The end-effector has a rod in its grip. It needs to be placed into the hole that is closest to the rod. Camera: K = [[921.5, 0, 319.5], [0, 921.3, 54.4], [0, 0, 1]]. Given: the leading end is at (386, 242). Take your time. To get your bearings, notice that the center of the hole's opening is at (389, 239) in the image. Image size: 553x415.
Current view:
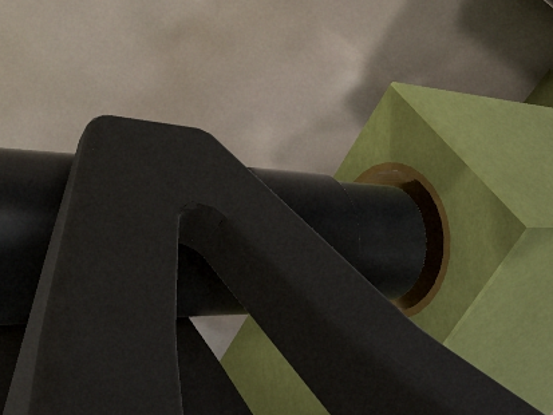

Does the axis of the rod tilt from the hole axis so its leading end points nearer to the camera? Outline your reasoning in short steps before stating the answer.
If it were straight, the rod would be seen about 42° from end-on
It's seen about 47° from end-on
Its back end leans 47 - 42 = 5° further from the camera, so its leading end points nearer to the camera
Final answer: Yes
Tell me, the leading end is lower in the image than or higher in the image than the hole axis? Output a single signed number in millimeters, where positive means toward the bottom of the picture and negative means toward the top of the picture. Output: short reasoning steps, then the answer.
Leading end at (386, 242), hole at (389, 239)
Gap along the axis ≈ 7.8 mm
Pushed straight in, it lands at (423, 241)
Its miss has a component of 2.1 px toward the bottom of the picture
Scale that way ≈ 7.07 px/mm
Offset = 2.1 / 7.07 = 0.3 mm
Final answer: 0.3
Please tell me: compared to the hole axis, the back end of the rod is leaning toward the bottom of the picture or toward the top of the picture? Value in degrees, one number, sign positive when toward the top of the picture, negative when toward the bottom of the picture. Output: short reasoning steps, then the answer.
Leading end at (386, 242)
50 mm back along its center line: (31, 235)
If it were straight, that would be at (47, 246)
The difference has a component of 11.4 px toward the top of the picture
At about 10.13 px/mm, that's 11.4 / 10.13 = 1.1 mm
Its back end leans asin(1.1 / 50) = 1° that way, so its leading end points toward the bottom of the picture
Final answer: 1
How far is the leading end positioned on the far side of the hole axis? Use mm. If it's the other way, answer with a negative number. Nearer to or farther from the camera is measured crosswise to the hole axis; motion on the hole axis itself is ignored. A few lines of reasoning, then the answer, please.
Leading end at (386, 242), hole at (389, 239)
Gap along the axis ≈ 7.8 mm
Pushed straight in, it lands at (423, 241)
Its miss has a component of 34.2 px nearer to the camera
Scale that way ≈ 5.25 px/mm
Offset = 34.2 / 5.25 = 6.5 mm
Final answer: -6.5
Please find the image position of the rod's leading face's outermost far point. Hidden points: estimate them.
(349, 242)
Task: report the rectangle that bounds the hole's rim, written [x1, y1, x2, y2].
[340, 170, 443, 311]
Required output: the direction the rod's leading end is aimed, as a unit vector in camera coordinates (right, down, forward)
[0.77, 0.14, 0.62]
